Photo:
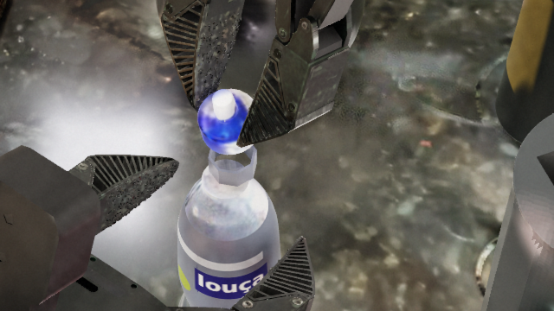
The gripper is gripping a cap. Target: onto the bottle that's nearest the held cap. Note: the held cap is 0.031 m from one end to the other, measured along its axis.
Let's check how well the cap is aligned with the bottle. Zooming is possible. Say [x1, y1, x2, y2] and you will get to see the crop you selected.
[170, 50, 300, 180]
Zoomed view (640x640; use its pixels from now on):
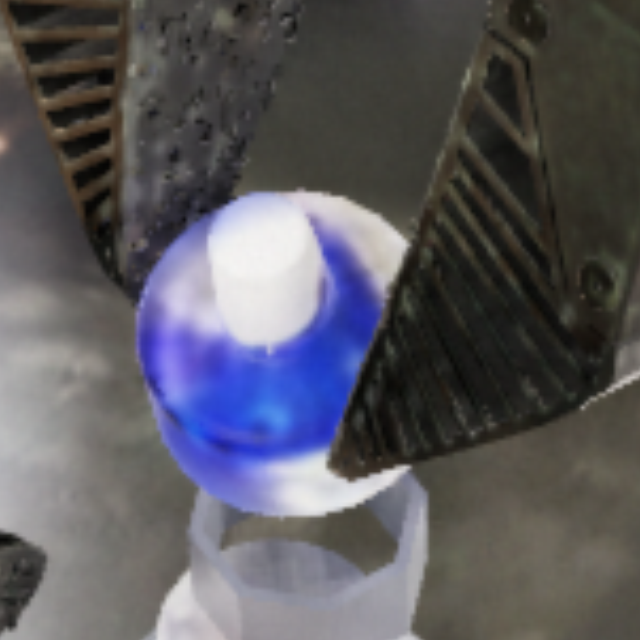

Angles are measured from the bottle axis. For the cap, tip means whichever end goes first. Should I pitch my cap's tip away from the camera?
No.

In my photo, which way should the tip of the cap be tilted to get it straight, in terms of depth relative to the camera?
Toward the camera

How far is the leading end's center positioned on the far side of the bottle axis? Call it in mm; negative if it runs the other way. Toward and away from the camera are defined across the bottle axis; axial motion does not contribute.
5.0

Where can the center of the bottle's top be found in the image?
[306, 512]

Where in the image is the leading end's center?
[301, 388]

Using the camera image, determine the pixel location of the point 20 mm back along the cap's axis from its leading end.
[274, 290]

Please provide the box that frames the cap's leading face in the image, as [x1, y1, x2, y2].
[156, 260, 447, 520]

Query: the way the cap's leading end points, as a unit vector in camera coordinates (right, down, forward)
[0.11, 0.47, 0.88]

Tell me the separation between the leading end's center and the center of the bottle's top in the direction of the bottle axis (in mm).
14.8

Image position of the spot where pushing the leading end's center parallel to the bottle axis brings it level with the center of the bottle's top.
[305, 472]
